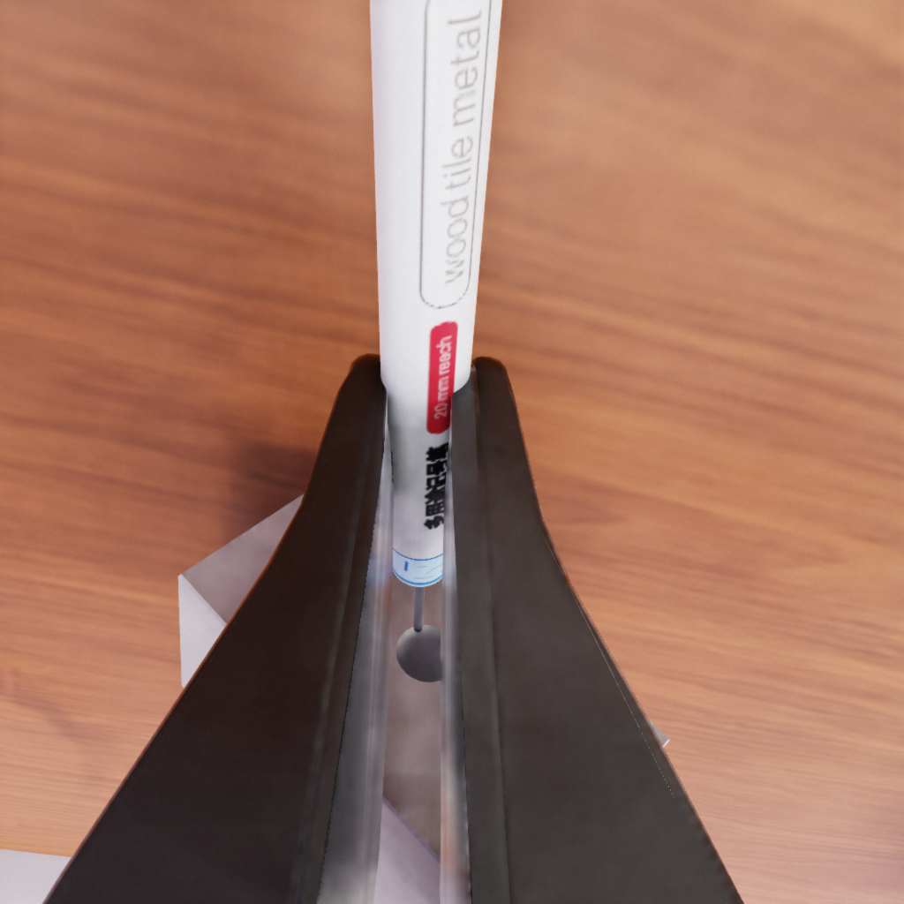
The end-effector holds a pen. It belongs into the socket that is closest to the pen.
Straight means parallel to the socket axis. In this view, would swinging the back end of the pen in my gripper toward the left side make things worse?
Yes

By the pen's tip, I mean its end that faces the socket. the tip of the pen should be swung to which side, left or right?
left

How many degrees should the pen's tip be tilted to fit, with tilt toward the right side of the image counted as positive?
-9°

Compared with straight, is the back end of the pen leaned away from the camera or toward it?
Toward the camera

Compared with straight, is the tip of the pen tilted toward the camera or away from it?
The tip is tilted 4° away from the camera.

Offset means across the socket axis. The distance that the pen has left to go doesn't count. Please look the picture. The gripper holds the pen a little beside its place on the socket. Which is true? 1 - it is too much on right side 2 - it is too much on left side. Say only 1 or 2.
2

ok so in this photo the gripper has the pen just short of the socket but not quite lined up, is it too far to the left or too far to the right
too far to the left

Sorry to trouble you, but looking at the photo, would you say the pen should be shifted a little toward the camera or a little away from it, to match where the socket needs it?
toward

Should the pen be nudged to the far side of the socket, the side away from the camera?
No
